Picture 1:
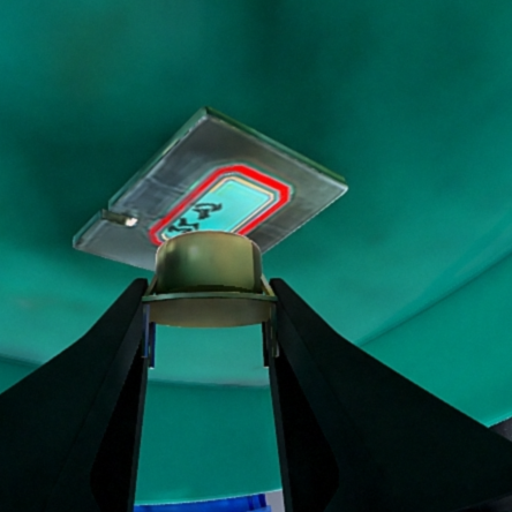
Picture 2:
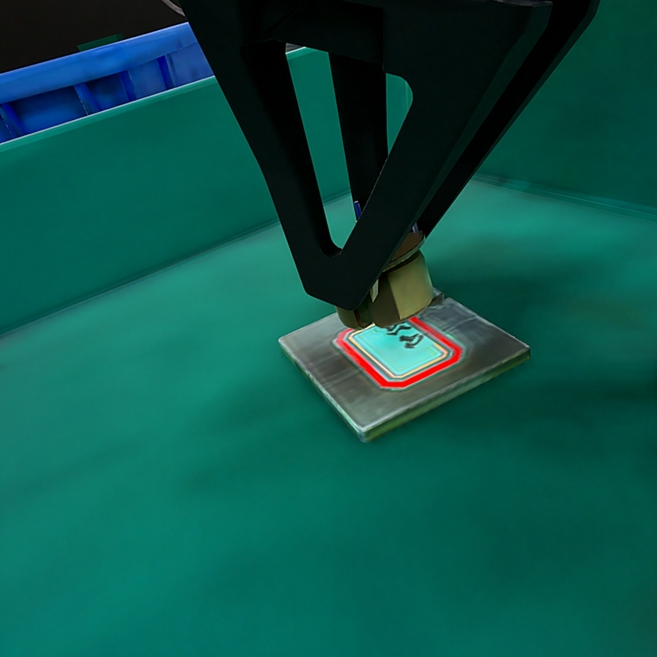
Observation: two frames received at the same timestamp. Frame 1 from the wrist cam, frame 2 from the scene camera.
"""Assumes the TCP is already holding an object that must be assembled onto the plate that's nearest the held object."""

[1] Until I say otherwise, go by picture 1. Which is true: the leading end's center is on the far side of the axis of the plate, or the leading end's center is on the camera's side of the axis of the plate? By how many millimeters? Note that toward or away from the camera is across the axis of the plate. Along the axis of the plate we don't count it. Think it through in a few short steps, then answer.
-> Picture 1: leading end at (208, 248), plate at (208, 221)
Picture 2: leading end at (388, 313), plate at (393, 339)
Let g be the gap along the axis, d the offset away from picture 1's camera, and s the offset to the right in picture 1
s ≈ -1.0 mm
In picture 1 it looks 6.6 mm out along the axis: 0.82 g + 0.57 d = 6.6
In picture 2 it looks 0.4 mm across the axis (right is positive): -0.91 d - 0.41 s = 0.4
Solving: g = 8.0 mm, d = 0.0 mm
So: 0.0 mm
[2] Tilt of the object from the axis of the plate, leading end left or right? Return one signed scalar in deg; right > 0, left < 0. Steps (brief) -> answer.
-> Leading end at (208, 248)
20 mm back along its center line: (209, 324)
If it were straight, that would be at (219, 320)
The difference has a component of 11.5 px left
At about 4.32 px/mm, that's 11.5 / 4.32 = 2.7 mm
Its back end leans asin(2.7 / 20) = 8° that way, so its leading end points right
So: +8
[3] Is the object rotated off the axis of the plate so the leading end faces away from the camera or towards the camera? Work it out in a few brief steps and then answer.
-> Leading end at (208, 248)
20 mm back along its center line: (209, 324)
If it were straight, that would be at (219, 320)
The difference has a component of 4.3 px away from the camera
At about 1.61 px/mm, that's 4.3 / 1.61 = 2.7 mm
Its back end leans asin(2.7 / 20) = 8° that way, so its leading end points towards the camera
So: Towards
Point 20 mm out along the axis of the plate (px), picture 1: (219, 289)
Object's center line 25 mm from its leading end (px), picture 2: (361, 227)
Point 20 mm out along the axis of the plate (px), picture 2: (378, 276)
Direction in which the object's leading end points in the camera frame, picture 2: [0.31, 0.90, 0.31]
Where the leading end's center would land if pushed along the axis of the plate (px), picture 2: (394, 337)
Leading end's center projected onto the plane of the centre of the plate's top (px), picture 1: (204, 222)
